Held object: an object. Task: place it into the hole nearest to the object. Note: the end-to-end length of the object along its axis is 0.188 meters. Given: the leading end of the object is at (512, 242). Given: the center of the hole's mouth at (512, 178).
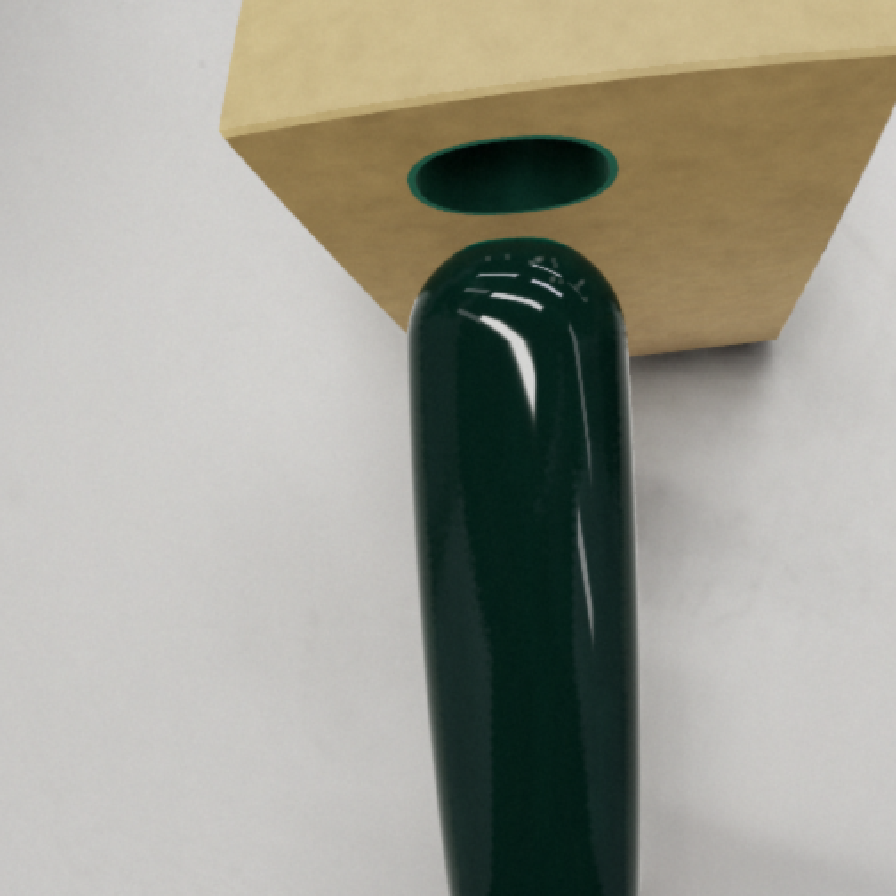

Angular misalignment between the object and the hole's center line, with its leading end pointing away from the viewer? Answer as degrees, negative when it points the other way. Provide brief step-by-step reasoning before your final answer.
If it were straight, the object would be seen about 66° from end-on
It's seen about 74° from end-on
Its rear end leans 74 - 66 = 8° away from the viewer, so its leading end points toward the viewer
Answer: -8
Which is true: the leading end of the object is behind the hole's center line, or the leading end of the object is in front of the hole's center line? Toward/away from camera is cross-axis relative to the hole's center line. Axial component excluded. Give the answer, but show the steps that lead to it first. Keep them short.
Leading end at (512, 242), hole at (512, 178)
Gap along the axis ≈ 8.1 mm
Pushed straight in, it lands at (507, 139)
Its miss has a component of 39.3 px toward the viewer
Scale that way ≈ 6.72 px/mm
Offset = 39.3 / 6.72 = 5.8 mm
Answer: in front
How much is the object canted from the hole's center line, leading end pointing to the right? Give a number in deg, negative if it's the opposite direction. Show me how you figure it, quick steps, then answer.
Leading end at (512, 242)
30 mm back along its center line: (532, 695)
If it were straight, that would be at (540, 711)
The difference has a component of 7.3 px to the left
At about 16.35 px/mm, that's 7.3 / 16.35 = 0.4 mm
Its rear end leans asin(0.4 / 30) = 1° that way, so its leading end points to the right
Answer: +1
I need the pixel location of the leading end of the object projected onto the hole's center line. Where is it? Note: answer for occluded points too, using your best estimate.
(518, 275)
